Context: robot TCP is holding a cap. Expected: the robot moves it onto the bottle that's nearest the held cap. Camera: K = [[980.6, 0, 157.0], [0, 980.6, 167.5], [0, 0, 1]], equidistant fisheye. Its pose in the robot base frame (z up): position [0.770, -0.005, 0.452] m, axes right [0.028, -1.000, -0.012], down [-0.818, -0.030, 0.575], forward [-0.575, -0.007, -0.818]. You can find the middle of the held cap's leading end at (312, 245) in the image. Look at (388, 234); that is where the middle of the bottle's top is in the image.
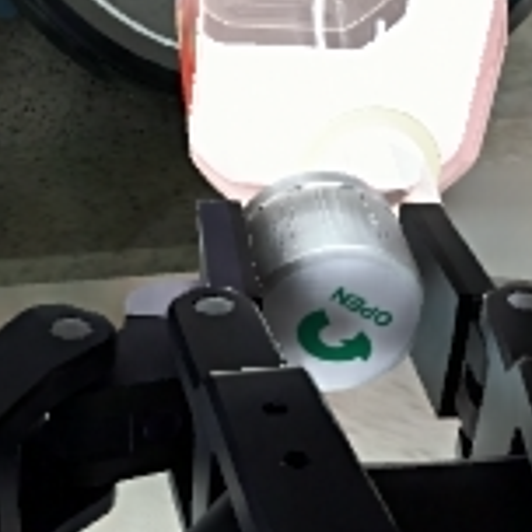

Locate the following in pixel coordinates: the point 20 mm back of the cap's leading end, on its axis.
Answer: (329, 313)
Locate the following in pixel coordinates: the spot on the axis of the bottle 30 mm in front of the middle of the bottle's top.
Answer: (416, 340)
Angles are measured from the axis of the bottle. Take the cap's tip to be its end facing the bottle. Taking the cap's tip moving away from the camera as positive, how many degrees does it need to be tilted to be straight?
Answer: -6°
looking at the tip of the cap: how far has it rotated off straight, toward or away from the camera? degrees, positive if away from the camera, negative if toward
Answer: +6°
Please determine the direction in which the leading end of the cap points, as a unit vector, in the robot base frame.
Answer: [-0.11, 0.01, -0.99]
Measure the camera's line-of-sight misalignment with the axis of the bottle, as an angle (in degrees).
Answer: 41°
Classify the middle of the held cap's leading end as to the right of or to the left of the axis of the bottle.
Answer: left
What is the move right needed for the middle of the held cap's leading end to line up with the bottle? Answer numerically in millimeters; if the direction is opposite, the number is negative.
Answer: 14
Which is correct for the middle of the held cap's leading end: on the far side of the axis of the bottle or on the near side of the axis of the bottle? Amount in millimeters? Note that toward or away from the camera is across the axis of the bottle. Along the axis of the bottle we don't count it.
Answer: near side, 15 mm
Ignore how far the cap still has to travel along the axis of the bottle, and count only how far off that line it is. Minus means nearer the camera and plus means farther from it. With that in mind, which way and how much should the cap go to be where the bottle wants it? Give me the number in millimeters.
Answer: +15 mm
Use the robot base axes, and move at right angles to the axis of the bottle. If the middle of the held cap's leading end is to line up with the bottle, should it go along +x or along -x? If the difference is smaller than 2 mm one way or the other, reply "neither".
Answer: -x
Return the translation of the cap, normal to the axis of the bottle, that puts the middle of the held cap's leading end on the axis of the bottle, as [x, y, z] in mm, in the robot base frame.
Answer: [-9.9, -18.6, 0.0]
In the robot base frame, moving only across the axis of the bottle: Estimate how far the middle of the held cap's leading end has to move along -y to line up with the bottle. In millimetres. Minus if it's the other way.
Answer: 19
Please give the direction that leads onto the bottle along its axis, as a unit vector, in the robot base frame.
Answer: [0.00, 0.00, -1.00]
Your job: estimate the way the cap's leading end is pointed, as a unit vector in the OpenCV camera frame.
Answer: [0.00, -0.48, 0.88]
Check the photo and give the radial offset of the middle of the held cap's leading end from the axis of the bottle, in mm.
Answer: 21 mm
